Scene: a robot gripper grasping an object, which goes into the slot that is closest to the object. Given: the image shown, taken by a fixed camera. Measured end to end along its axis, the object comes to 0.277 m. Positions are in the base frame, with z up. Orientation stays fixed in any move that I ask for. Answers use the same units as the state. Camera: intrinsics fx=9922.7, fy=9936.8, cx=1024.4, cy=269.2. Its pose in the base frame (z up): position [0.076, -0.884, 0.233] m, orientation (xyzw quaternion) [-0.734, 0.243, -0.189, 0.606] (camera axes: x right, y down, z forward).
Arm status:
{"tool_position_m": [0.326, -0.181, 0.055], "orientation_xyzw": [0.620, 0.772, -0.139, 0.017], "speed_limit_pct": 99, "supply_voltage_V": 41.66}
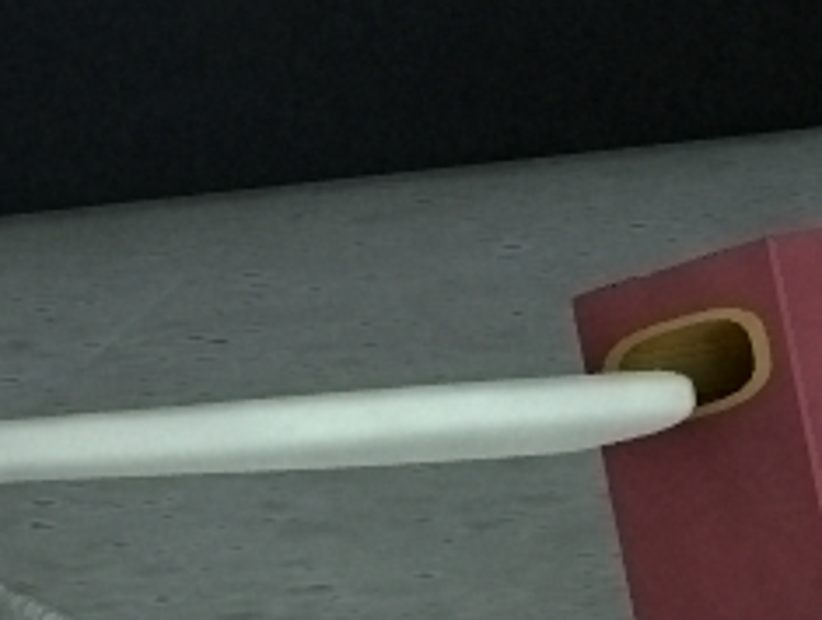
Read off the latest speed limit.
99%
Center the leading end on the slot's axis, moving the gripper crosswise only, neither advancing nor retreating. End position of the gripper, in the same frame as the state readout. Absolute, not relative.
[0.326, -0.180, 0.058]
